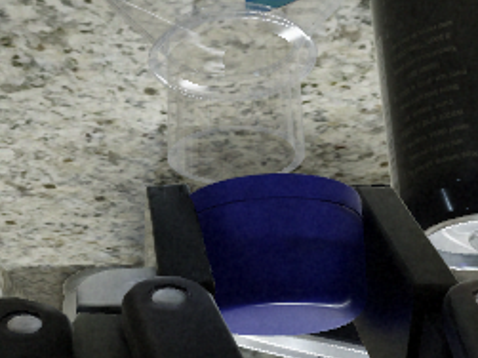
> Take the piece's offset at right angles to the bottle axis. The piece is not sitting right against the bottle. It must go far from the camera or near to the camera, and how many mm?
Far from the camera, by 9.8 mm.
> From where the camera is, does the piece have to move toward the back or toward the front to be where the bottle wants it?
back
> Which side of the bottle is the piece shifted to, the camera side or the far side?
The camera side, 9.8 mm.
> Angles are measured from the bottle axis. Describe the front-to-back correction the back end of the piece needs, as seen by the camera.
Leaning toward the camera
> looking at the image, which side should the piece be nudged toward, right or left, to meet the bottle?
left
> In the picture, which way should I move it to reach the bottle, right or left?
left
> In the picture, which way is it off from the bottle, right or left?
right
